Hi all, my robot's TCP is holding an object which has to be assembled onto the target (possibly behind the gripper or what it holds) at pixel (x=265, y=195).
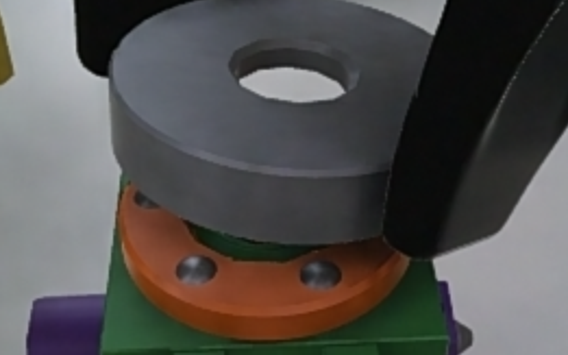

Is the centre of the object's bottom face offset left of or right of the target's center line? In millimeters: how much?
right, 3 mm
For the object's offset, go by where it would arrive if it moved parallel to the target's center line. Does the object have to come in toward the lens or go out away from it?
in
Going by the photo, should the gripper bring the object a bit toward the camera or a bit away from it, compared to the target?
A bit toward the camera, 6 mm.
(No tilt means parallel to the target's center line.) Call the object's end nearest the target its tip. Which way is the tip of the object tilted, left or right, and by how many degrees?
Left, 6 degrees
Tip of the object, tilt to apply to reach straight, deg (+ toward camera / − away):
-6°
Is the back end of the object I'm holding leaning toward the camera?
No.
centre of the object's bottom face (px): [287, 137]
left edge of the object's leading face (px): [112, 129]
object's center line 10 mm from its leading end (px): [293, 71]
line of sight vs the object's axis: 58°
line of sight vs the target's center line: 48°
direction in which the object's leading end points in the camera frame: [-0.06, 0.79, 0.61]
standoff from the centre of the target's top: 5 mm
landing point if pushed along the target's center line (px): [288, 166]
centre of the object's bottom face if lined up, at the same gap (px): [264, 166]
